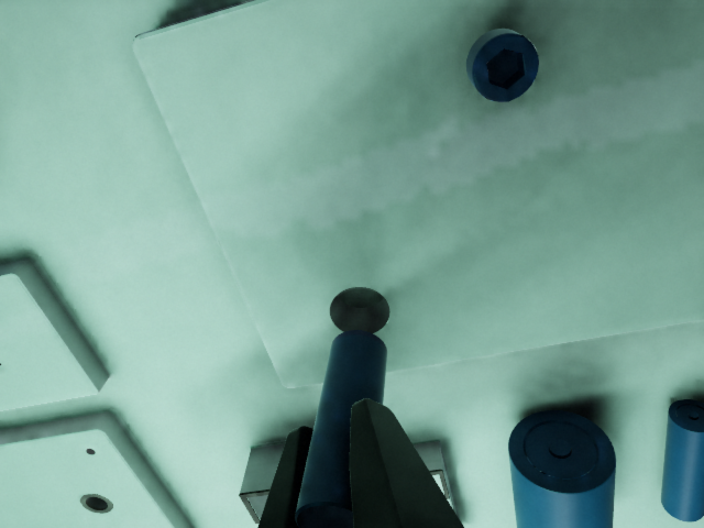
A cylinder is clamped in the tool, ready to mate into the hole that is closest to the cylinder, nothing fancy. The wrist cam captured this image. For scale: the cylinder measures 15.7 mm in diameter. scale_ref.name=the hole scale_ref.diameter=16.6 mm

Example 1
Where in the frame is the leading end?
[359, 349]
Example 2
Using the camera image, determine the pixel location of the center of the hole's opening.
[359, 312]
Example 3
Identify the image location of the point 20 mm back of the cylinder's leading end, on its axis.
[350, 408]
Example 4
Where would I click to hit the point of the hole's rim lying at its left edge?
[329, 311]
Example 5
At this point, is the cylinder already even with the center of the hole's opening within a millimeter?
no
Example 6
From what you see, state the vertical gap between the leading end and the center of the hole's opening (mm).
7
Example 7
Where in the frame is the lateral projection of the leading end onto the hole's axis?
[359, 328]
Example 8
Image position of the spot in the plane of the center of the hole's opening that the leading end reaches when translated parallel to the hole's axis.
[359, 333]
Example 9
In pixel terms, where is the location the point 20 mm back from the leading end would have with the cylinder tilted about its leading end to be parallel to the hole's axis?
[357, 403]
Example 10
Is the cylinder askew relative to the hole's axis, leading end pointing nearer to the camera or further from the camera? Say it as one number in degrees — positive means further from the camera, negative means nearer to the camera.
-5
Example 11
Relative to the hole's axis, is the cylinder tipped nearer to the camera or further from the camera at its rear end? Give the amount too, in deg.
5° further
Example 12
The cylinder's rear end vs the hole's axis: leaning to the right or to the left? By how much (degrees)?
4° left
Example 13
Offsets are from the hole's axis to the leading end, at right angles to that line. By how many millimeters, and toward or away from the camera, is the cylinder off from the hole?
8 mm away from the camera.
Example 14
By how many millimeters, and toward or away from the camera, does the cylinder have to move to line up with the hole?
8 mm toward the camera.
